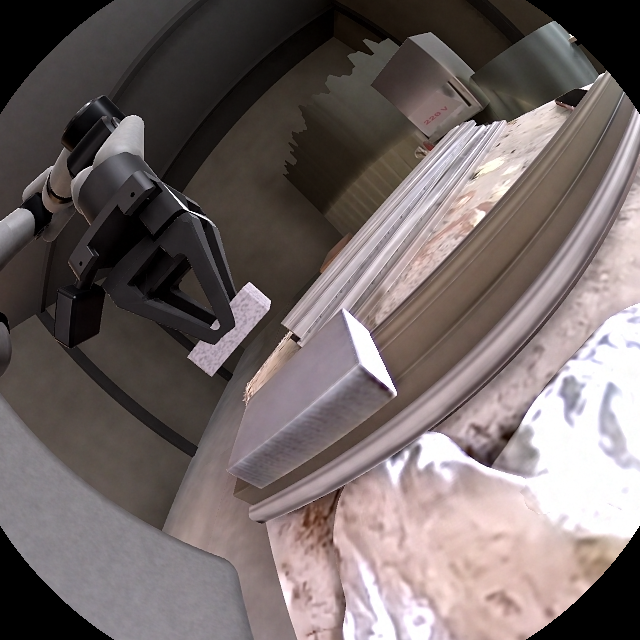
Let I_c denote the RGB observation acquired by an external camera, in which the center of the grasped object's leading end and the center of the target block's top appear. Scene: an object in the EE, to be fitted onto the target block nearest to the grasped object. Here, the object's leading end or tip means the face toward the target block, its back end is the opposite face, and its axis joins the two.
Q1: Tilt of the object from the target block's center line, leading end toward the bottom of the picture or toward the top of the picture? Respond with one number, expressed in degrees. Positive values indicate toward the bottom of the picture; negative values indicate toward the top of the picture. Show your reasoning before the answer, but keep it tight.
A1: Leading end at (241, 337)
10 mm back along its center line: (230, 327)
If it were straight, that would be at (229, 328)
The difference has a component of 0.3 px toward the top of the picture
At about 1.54 px/mm, that's 0.3 / 1.54 = 0.2 mm
Its back end leans asin(0.2 / 10) = 1° that way, so its leading end points toward the bottom of the picture
So: 1
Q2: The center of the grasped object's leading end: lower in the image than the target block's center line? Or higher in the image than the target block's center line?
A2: Higher
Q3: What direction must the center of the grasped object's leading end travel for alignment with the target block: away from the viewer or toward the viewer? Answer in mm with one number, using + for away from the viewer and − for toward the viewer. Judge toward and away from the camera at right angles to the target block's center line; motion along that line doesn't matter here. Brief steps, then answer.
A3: Leading end at (241, 337), target block at (284, 387)
Gap along the axis ≈ 33.4 mm
Pushed straight on, it lands at (281, 368)
Its miss has a component of 14.5 px away from the viewer
Scale that way ≈ 0.47 px/mm
Offset = 14.5 / 0.47 = 30.9 mm
So: -30.9
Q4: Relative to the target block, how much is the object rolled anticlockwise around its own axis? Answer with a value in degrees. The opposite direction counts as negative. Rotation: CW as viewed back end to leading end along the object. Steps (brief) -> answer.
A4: Across its leading end, its midline runs from (216, 368) to (270, 304)
Matched to the target block, that would run from (218, 364) to (269, 306)
So it's rolled about 11° anticlockwise
So: 11
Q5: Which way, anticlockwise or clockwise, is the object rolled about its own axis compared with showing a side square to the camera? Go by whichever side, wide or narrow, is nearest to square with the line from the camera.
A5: Clockwise
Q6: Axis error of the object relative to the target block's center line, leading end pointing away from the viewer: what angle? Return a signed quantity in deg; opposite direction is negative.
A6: 1
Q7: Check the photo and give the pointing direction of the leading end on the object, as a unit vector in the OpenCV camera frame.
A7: [0.72, 0.64, 0.27]
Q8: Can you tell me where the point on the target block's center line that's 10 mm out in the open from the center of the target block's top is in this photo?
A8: (270, 377)
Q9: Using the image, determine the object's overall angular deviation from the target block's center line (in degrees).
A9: 1 deg
